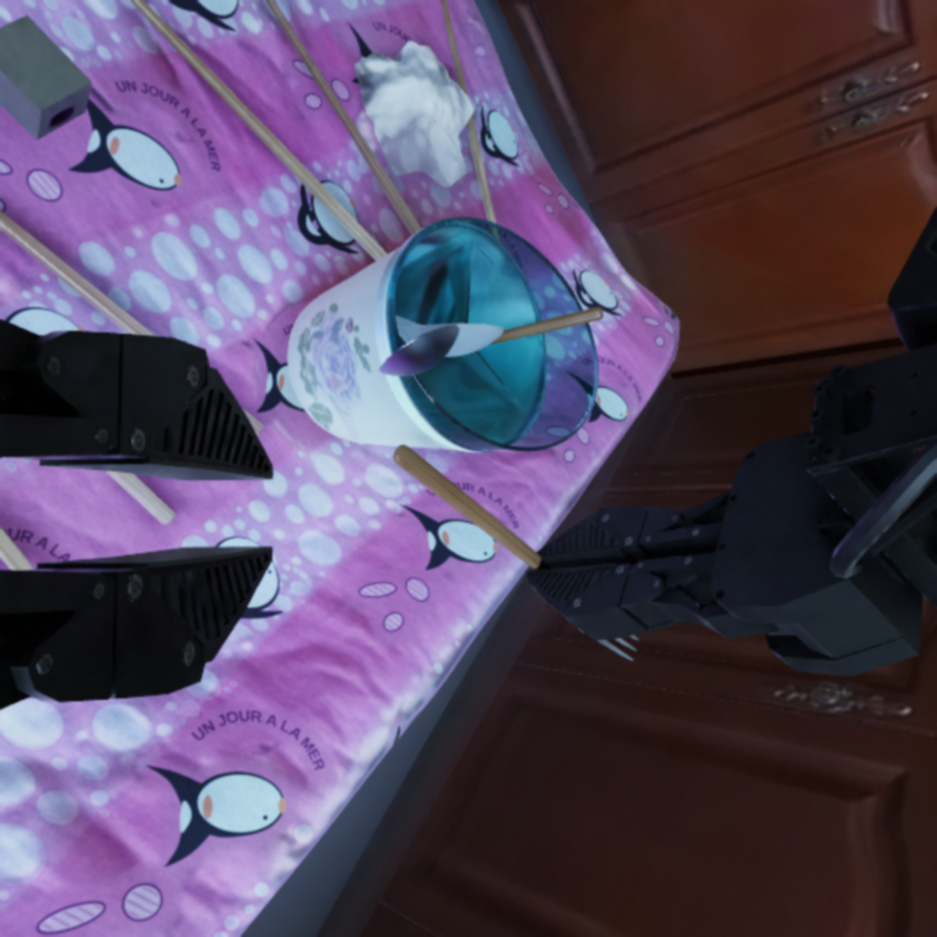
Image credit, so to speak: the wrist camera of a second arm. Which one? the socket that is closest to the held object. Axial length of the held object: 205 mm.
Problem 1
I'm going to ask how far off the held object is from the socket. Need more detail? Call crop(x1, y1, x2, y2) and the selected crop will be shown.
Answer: crop(0, 30, 530, 560)
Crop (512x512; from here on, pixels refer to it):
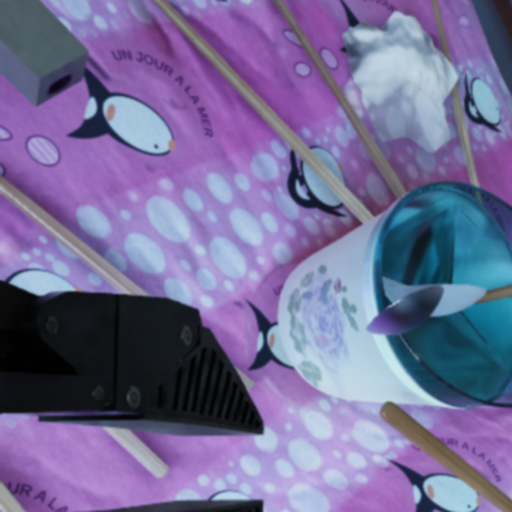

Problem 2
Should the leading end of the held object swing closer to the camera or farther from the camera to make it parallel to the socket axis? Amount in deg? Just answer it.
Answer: 5.9 degrees farther

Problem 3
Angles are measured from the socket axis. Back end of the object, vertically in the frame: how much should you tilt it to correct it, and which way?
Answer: 5.5°, down

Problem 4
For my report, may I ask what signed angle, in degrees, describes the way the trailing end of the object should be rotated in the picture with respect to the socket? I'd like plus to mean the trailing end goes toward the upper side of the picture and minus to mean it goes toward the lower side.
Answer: -5.5°

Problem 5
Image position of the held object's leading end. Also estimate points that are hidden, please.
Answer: (383, 406)

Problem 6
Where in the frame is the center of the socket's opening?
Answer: (59, 84)

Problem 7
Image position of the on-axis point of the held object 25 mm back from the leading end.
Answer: (417, 434)

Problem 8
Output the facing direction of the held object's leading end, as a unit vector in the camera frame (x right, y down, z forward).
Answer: [-0.69, -0.59, -0.42]

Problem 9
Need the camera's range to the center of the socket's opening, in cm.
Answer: 35.6 cm

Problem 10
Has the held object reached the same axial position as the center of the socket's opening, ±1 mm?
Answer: no

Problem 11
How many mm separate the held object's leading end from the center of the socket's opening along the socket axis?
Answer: 198 mm

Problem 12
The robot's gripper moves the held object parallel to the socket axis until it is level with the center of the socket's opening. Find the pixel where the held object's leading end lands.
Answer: (58, 83)

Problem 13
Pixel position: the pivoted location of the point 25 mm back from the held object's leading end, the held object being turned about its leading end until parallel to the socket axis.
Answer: (416, 439)
